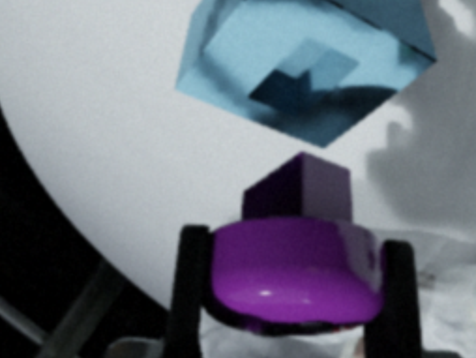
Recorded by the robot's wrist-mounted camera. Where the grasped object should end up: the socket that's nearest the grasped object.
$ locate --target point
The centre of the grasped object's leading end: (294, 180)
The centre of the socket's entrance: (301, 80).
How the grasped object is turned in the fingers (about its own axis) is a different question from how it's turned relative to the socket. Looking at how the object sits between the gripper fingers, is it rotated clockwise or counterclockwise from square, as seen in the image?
Clockwise

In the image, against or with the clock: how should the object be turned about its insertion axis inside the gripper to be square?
against the clock

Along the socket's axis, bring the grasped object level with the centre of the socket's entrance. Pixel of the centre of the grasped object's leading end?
(294, 103)

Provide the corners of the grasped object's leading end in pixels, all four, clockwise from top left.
(241, 190), (301, 148), (351, 168), (288, 206)

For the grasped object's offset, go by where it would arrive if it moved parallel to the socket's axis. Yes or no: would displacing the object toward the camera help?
Yes

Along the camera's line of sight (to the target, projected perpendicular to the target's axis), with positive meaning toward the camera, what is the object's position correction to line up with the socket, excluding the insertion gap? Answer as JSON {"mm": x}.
{"mm": 10}

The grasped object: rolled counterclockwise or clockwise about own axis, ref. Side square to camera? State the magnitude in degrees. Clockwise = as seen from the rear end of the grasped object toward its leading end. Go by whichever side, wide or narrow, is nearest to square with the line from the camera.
Clockwise, 35.9°

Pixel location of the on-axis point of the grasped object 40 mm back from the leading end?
(291, 328)

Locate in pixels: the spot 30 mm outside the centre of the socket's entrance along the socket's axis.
(302, 173)

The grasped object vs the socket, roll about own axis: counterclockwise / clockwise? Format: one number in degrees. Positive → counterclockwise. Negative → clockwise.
-1.6

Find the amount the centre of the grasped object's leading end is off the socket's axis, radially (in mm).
11 mm

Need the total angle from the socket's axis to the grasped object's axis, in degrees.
0.5°
